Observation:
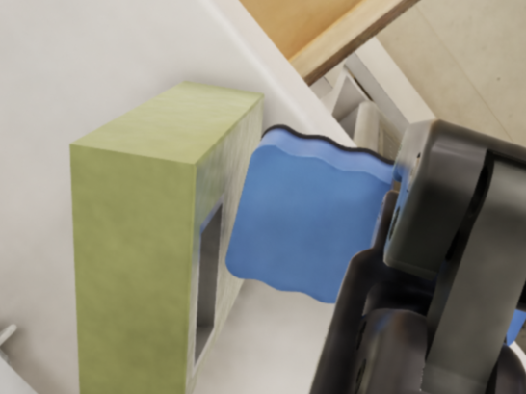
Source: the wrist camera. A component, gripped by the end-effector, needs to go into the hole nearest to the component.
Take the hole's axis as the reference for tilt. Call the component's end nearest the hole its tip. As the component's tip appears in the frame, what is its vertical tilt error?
Tip tilted up
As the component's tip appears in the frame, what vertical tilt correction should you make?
Tip tilted down
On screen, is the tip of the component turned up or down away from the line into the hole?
up
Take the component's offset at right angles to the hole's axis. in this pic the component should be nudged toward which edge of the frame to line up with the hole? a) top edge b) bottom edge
b
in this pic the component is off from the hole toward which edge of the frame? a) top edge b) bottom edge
a
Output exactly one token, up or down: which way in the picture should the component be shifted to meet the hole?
down
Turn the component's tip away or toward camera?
away
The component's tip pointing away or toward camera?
toward
